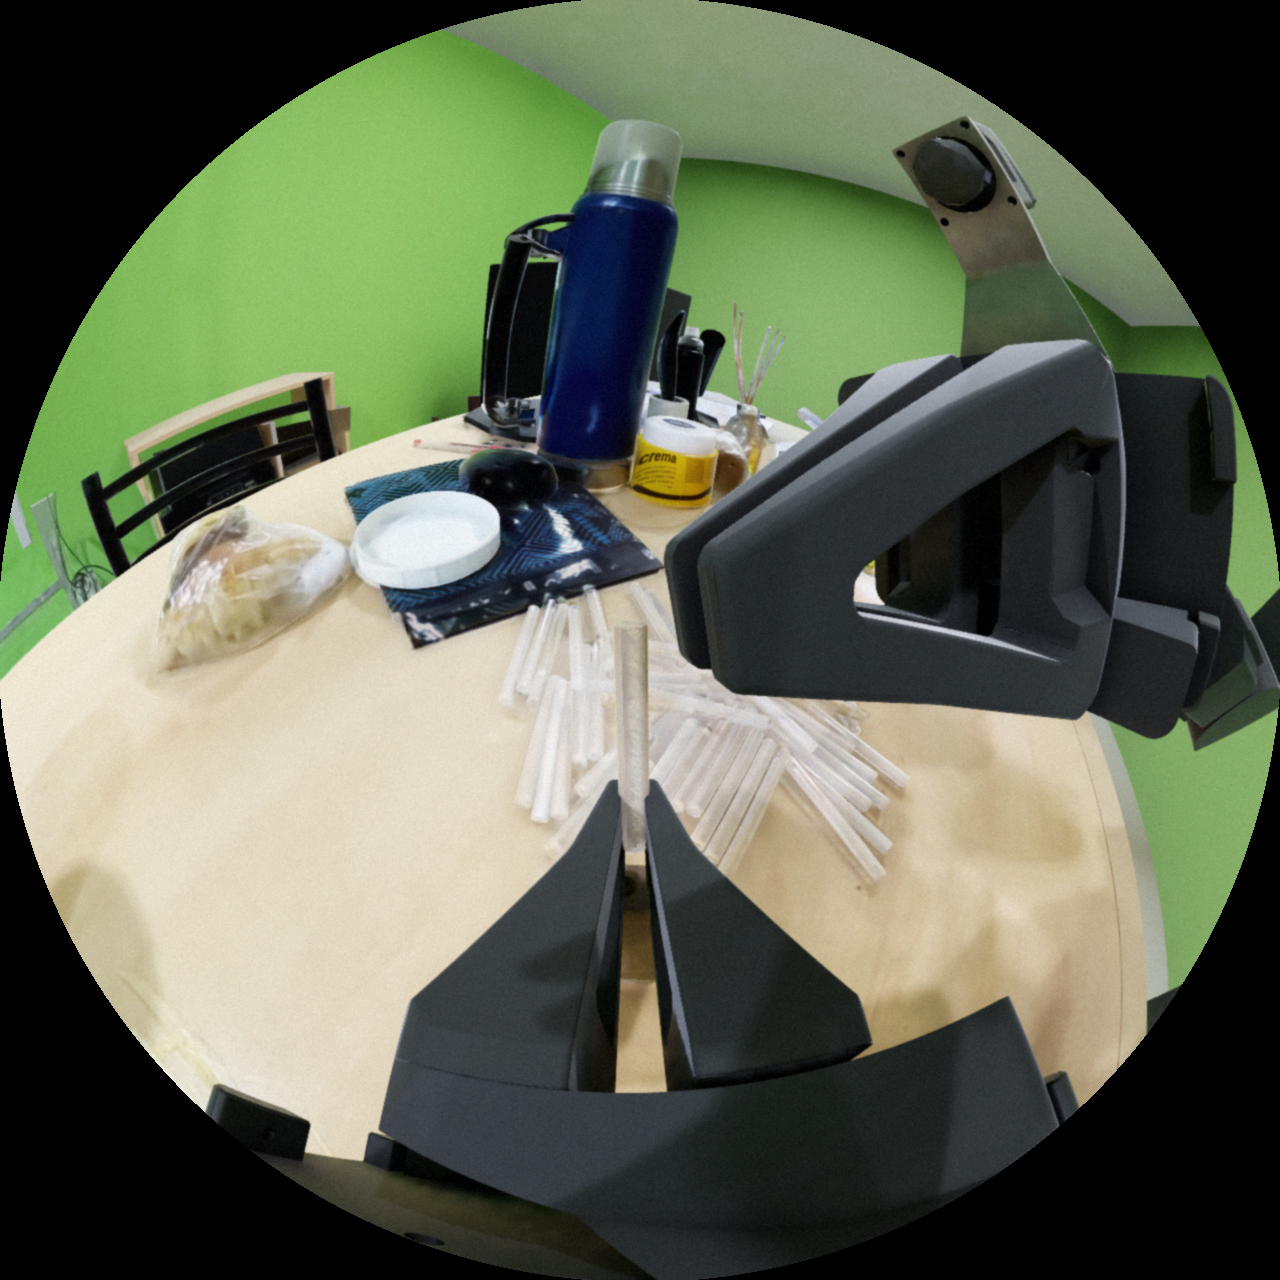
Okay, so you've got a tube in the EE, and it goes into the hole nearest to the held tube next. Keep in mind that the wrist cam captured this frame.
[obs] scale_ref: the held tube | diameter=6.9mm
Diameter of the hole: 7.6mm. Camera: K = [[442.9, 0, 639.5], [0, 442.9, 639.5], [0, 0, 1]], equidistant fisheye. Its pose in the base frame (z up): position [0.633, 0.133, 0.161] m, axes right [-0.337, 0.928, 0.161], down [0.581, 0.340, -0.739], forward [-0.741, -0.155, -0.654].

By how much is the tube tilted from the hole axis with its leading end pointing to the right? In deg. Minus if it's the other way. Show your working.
Leading end at (635, 844)
50 mm back along its center line: (630, 640)
If it were straight, that would be at (637, 645)
The difference has a component of 6.5 px to the left
At about 5.22 px/mm, that's 6.5 / 5.22 = 1.2 mm
Its back end leans asin(1.2 / 50) = 1° that way, so its leading end points to the right
=> +1
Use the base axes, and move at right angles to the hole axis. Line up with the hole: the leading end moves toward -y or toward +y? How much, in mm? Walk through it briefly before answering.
Move to the right ≈ -3.2 mm, along [-0.35, 0.92, 0.14]
Move away from the viewer ≈ -0.4 mm, along [-0.87, -0.27, -0.41]
y: -3.2 × 0.92 + -0.4 × -0.27 = -2.8 mm
=> -y, 2.8 mm
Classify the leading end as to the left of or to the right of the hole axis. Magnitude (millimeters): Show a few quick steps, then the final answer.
Leading end at (635, 844), hole at (622, 886)
Gap along the axis ≈ 15.2 mm
Pushed straight in, it lands at (635, 885)
Its miss has a component of 12.3 px to the right
Scale that way ≈ 3.88 px/mm
Offset = 12.3 / 3.88 = 3.2 mm
=> right, 3.2 mm
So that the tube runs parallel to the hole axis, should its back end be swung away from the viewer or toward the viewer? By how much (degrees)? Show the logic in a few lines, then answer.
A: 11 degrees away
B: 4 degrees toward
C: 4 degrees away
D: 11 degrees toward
If it were straight, the tube would be seen about 46° from end-on
It's seen about 50° from end-on
Its back end leans 50 - 46 = 4° away from the viewer, so its leading end points toward the viewer
=> B
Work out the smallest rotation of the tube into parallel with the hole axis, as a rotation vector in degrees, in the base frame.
[-3, 3, 0]
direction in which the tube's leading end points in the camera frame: [0.02, 0.97, 0.23]
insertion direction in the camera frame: [-0.01, 0.96, 0.29]
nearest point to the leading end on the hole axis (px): (622, 845)
